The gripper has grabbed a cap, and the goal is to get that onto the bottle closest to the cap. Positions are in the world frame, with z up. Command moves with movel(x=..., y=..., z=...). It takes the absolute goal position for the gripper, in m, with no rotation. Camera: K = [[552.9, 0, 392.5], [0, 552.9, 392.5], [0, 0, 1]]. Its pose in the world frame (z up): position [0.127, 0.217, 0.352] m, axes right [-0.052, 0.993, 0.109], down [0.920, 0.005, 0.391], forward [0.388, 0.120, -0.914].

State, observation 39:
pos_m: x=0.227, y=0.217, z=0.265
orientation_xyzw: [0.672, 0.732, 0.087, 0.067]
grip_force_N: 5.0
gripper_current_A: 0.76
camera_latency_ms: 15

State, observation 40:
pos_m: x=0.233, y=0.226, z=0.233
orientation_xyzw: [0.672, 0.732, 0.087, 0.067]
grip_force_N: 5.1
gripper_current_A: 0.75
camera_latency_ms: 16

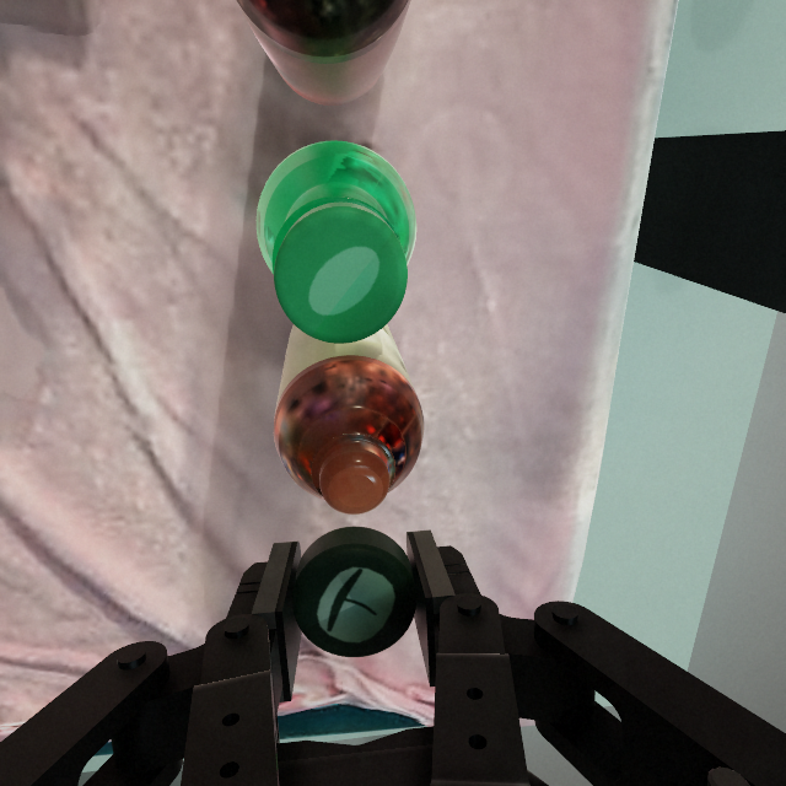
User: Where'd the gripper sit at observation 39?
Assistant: x=0.227, y=0.217, z=0.265

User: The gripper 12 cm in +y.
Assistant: movel(x=0.233, y=0.346, z=0.233)

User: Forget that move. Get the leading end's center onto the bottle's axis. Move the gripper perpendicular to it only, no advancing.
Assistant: movel(x=0.240, y=0.229, z=0.233)
